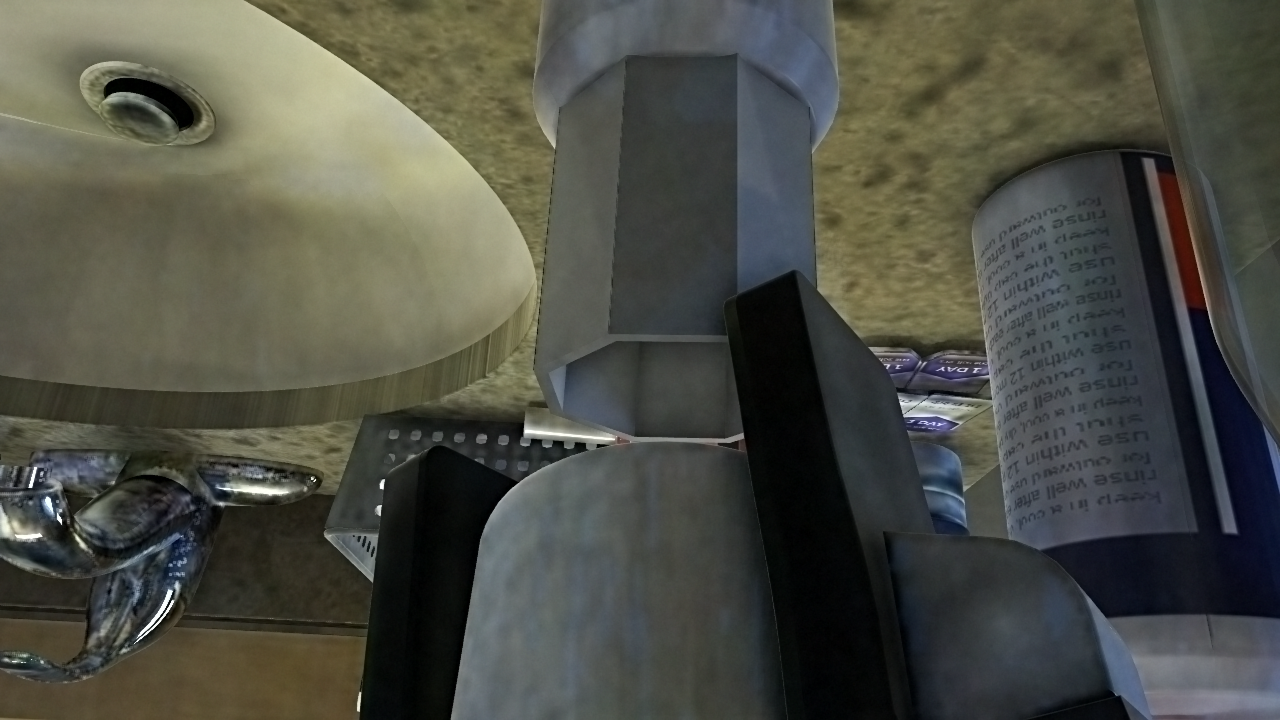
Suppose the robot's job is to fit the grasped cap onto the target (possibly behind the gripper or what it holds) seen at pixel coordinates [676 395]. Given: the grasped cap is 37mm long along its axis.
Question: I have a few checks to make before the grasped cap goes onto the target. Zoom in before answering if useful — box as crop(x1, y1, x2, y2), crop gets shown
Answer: crop(390, 90, 1020, 720)
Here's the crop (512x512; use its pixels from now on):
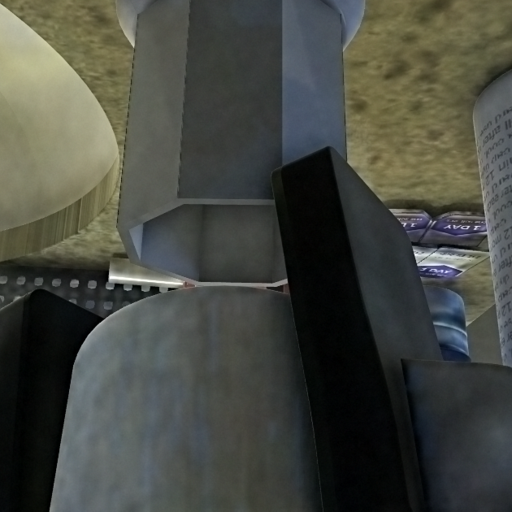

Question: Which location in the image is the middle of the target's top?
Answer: [232, 248]

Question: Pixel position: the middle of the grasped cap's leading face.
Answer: [225, 371]

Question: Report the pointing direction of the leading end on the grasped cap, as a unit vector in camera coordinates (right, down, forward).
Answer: [0.05, -0.70, 0.71]

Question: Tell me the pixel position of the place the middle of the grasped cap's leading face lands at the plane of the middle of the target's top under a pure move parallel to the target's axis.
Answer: [229, 248]

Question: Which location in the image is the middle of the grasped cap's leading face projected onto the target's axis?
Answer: [229, 371]

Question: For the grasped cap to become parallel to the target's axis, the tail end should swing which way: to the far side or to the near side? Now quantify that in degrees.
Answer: 21° to the far side

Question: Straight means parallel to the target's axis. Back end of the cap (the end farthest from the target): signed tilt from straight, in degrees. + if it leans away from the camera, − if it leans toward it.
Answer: -21°

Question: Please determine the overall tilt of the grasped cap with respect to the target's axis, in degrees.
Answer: 21
